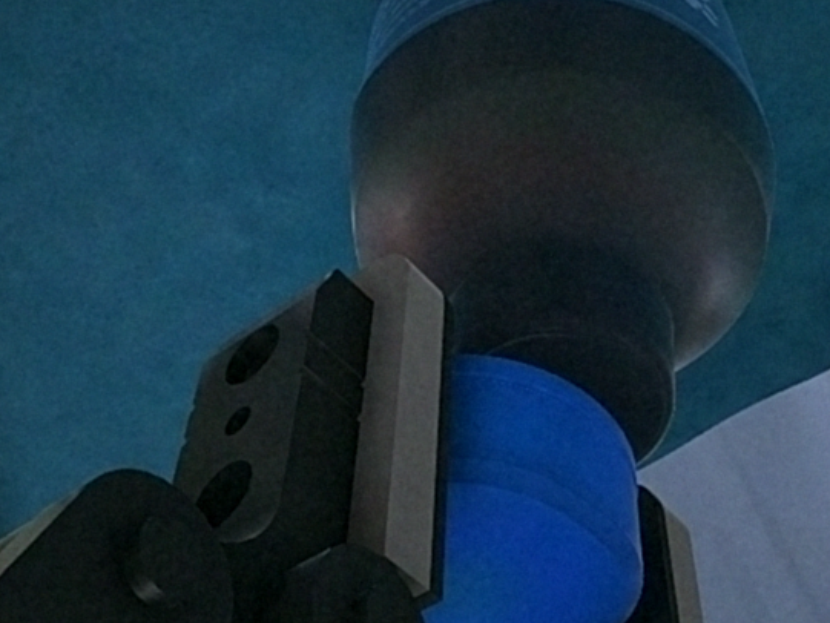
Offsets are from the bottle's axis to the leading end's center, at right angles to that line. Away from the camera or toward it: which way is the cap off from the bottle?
toward
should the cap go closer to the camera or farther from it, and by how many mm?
farther from the camera, 8.8 mm
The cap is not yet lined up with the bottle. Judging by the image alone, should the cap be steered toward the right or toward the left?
Toward the right
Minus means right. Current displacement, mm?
9.3 mm
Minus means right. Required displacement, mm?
-9.3 mm
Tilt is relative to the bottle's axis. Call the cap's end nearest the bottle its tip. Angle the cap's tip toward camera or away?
away
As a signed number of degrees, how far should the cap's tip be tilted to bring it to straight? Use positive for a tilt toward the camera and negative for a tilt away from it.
-3°
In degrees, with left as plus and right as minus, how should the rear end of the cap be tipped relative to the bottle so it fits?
+2°
